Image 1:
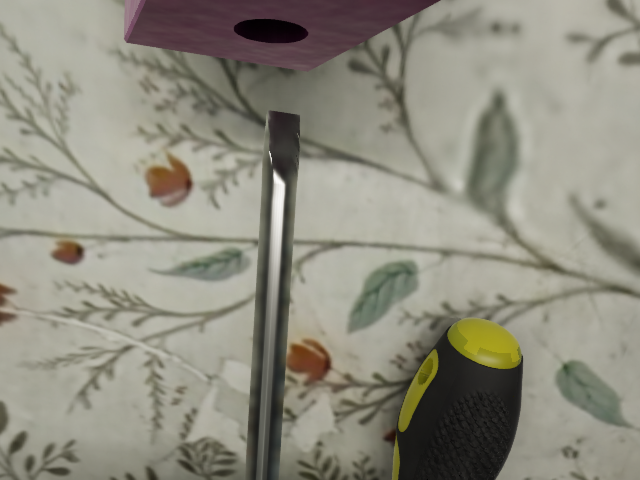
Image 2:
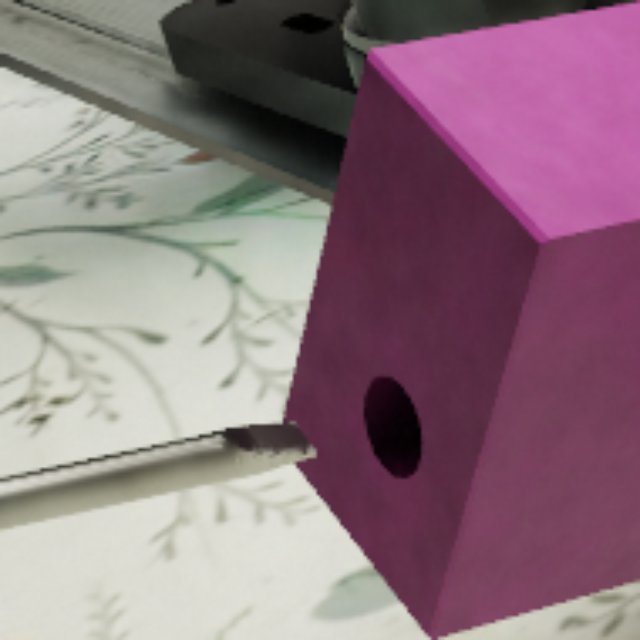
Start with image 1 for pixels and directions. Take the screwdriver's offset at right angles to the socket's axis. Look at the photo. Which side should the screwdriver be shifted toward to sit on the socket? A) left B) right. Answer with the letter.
A
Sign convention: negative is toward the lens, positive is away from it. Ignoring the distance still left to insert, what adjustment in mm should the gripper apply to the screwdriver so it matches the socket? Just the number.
2
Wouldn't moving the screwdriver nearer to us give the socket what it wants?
No
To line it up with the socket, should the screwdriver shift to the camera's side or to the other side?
the other side
